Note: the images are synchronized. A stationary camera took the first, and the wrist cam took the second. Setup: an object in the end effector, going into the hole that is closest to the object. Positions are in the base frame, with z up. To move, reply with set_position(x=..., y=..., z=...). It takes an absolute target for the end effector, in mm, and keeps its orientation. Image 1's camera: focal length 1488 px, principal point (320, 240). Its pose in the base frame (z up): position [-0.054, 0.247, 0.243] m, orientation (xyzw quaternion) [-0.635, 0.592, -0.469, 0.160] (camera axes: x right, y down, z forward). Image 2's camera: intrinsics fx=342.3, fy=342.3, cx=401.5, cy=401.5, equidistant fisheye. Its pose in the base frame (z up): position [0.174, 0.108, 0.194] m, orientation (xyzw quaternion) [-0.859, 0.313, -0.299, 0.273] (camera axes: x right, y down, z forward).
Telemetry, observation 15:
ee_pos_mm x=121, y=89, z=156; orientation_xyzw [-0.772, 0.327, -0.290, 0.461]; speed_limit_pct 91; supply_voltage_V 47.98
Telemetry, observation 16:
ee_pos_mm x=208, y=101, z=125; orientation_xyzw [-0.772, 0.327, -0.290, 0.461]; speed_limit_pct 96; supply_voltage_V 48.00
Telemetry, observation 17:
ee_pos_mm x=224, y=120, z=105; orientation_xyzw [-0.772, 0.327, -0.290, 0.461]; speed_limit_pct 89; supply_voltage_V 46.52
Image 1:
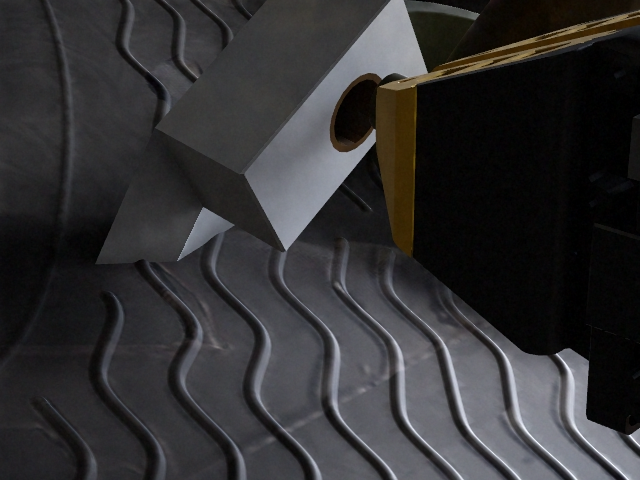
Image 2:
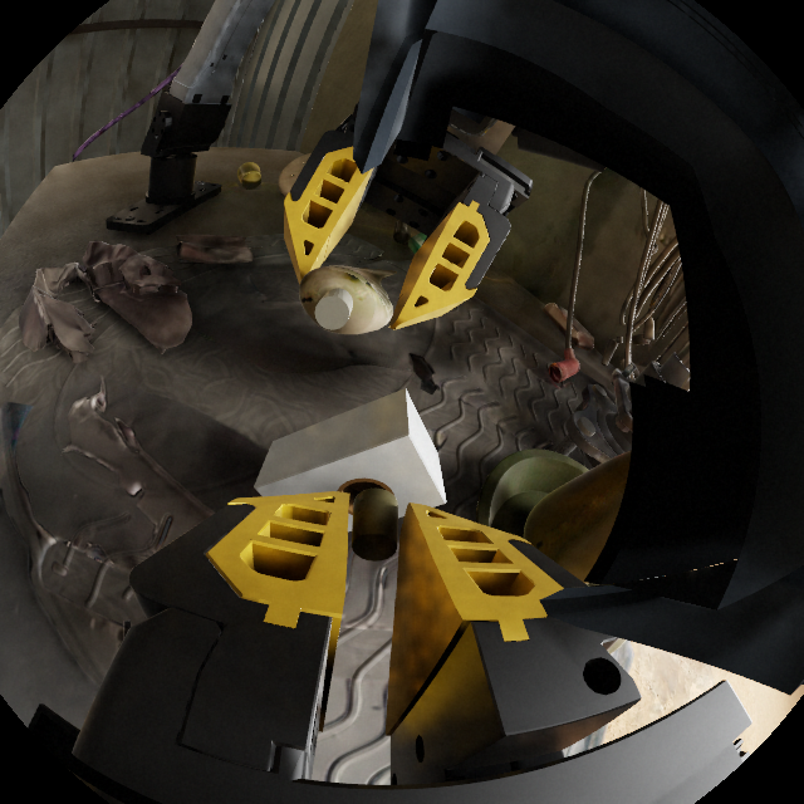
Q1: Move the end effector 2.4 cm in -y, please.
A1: set_position(x=224, y=96, z=105)
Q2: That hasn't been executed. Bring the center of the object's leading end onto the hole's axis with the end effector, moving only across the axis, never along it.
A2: set_position(x=222, y=121, z=100)
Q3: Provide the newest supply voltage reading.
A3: 46.52 V
